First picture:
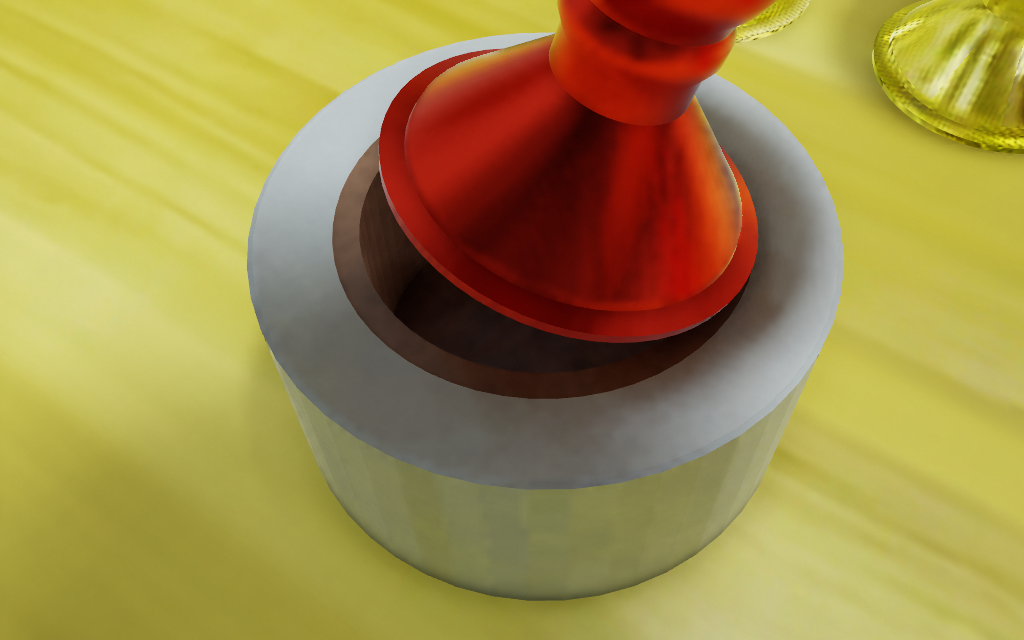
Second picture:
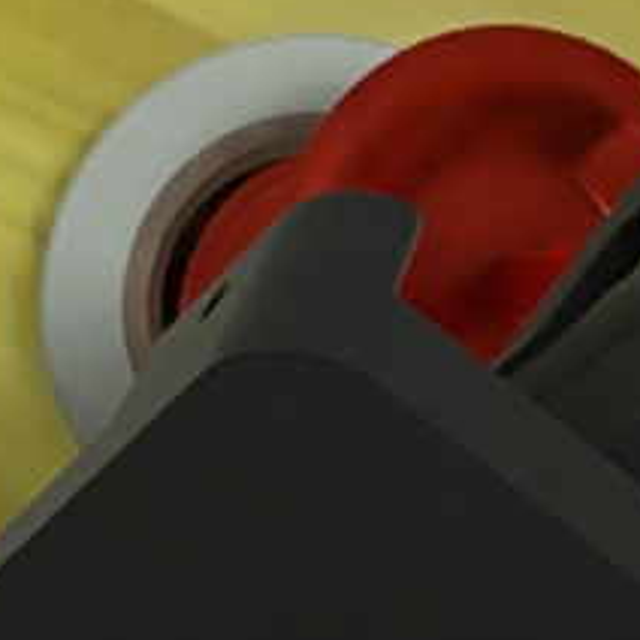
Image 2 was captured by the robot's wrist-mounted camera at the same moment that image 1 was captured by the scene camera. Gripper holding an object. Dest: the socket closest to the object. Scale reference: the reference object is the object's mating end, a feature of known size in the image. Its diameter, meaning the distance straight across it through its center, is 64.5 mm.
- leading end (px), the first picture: (571, 184)
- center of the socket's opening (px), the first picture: (542, 217)
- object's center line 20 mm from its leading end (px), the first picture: (613, 89)
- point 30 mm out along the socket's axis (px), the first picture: (544, 85)
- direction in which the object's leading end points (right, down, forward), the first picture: [-0.26, 0.59, 0.76]
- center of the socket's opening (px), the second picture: (321, 307)
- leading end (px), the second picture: (351, 324)
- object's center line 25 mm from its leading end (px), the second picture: (400, 314)
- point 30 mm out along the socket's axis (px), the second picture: (328, 308)
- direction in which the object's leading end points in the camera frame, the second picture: [-0.38, 0.09, 0.92]
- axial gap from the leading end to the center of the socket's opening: 12.3 mm
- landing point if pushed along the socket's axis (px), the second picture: (347, 323)
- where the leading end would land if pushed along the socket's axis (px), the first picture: (569, 233)
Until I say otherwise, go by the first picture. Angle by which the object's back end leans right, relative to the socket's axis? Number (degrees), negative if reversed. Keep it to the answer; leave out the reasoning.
16.1
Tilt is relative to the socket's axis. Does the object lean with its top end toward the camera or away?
away
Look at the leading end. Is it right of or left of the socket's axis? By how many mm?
4.8 mm right
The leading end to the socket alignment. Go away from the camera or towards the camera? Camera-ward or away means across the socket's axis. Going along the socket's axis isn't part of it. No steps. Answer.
away
